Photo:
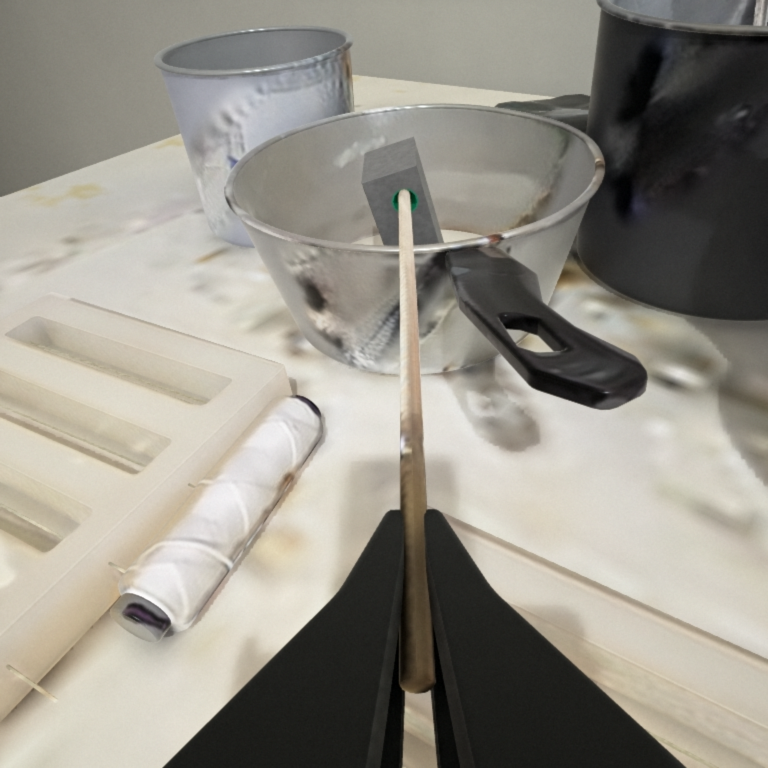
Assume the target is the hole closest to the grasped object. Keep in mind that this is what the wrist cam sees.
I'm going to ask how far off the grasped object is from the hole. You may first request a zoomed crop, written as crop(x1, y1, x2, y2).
crop(350, 140, 450, 240)
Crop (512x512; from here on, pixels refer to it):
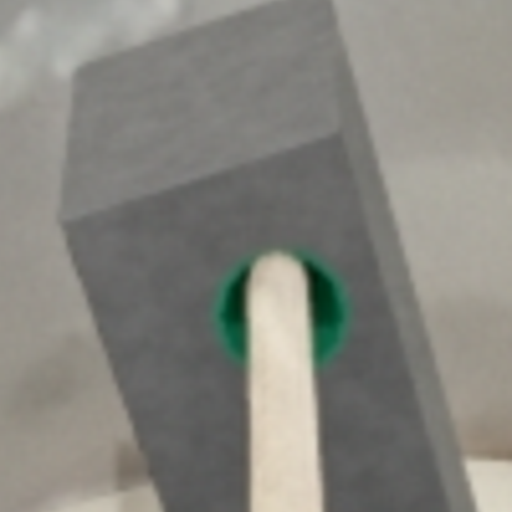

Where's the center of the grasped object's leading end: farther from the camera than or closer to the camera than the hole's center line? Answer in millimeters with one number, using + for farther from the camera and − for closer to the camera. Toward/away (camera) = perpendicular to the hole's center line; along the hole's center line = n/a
-4

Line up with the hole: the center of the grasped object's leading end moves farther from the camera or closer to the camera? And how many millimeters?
4 mm farther

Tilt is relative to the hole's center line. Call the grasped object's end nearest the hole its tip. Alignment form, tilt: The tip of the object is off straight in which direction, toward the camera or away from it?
The tip is off straight by 5° away from the camera.

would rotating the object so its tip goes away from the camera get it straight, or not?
no

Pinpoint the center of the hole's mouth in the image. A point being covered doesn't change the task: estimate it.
(282, 314)

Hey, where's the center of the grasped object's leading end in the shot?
(277, 279)

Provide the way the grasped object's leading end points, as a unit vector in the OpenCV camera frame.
[0.02, -0.57, 0.82]

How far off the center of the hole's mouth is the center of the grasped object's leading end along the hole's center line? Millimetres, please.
2 mm

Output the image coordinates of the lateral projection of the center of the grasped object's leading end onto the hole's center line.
(282, 322)

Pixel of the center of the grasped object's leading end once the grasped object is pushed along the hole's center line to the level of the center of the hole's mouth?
(277, 272)
